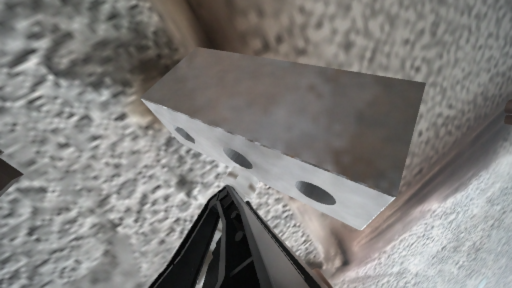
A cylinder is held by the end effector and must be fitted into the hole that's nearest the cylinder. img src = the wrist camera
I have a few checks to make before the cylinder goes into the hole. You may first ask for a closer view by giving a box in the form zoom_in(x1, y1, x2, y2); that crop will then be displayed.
zoom_in(200, 120, 310, 230)
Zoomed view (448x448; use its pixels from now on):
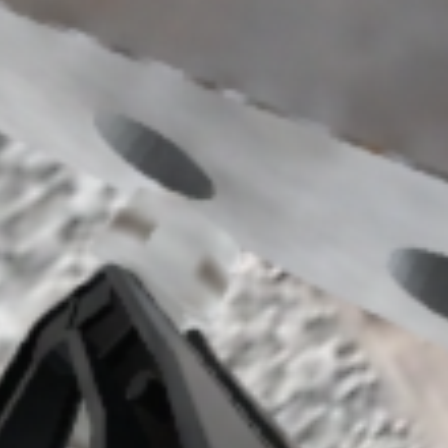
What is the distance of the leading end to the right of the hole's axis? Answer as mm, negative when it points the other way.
9.0
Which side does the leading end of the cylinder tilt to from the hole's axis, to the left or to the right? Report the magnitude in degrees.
0.8° left
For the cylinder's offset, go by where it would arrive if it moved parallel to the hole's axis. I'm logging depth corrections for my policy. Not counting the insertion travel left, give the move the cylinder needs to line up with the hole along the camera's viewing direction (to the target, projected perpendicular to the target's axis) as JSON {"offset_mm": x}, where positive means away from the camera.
{"offset_mm": 3.1}
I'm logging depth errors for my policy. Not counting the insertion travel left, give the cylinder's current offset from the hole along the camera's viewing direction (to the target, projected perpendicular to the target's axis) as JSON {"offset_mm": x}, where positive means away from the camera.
{"offset_mm": -3.1}
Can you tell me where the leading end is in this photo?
[189, 221]
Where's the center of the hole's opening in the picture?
[153, 157]
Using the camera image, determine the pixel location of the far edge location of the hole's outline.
[144, 175]
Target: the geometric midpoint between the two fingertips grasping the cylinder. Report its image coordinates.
[124, 335]
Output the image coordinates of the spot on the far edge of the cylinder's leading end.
[179, 232]
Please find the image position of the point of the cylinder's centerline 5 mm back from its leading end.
[169, 253]
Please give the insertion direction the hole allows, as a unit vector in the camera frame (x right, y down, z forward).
[0.51, -0.76, 0.40]
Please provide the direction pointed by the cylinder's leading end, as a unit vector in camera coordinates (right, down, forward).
[0.50, -0.77, 0.39]
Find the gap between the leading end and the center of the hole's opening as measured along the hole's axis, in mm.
5.6
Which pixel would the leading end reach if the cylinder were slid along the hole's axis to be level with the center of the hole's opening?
[210, 187]
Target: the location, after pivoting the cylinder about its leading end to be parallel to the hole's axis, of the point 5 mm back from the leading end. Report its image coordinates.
[169, 252]
